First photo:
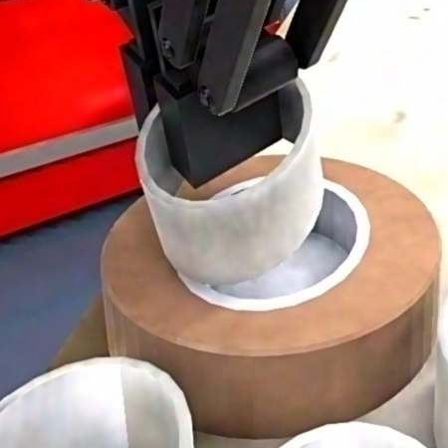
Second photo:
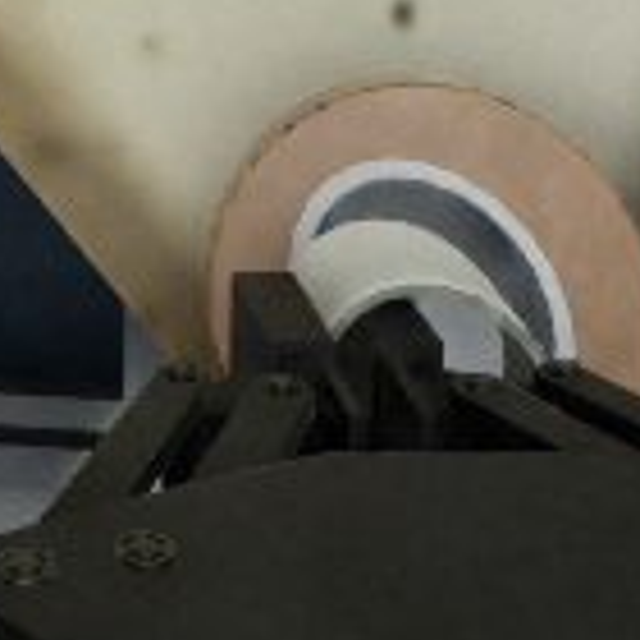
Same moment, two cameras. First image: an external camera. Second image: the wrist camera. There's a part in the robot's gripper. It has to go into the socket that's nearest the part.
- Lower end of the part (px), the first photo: (243, 201)
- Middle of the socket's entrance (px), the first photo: (274, 233)
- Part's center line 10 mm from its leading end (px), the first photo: (233, 159)
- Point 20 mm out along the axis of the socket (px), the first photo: (271, 127)
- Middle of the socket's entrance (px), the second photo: (429, 308)
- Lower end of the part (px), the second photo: (396, 339)
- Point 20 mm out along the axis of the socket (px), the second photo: (454, 345)
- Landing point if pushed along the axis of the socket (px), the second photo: (391, 330)
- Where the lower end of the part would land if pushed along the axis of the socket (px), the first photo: (244, 226)
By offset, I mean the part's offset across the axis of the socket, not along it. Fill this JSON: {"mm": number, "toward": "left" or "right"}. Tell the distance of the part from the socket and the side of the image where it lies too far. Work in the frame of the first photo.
{"mm": 5.1, "toward": "left"}
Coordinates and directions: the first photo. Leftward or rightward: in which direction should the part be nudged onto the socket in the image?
Rightward
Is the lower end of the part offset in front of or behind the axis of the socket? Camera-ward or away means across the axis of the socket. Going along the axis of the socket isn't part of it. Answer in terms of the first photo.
Behind
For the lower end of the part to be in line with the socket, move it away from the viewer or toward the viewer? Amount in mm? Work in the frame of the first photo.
2.5 mm toward
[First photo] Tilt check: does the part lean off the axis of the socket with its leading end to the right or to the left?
Right
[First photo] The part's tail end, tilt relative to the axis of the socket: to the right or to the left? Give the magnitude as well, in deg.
7.1° left
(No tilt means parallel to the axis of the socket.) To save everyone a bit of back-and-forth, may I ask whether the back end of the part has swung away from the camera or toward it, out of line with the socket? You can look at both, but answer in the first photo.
Toward
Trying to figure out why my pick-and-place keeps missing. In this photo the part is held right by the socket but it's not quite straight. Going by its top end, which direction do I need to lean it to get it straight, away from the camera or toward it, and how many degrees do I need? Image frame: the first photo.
Away from the camera, 16.2°
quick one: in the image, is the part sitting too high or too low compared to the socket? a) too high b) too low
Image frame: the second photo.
b
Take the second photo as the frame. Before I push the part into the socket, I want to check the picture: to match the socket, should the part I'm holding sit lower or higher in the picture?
higher
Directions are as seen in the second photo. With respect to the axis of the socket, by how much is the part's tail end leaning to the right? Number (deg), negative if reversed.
9.3
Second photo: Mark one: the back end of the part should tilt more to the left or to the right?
left
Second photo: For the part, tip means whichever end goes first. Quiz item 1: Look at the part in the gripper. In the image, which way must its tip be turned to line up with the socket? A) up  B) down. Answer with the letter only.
B
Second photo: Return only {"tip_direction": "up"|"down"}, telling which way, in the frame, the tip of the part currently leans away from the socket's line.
{"tip_direction": "up"}
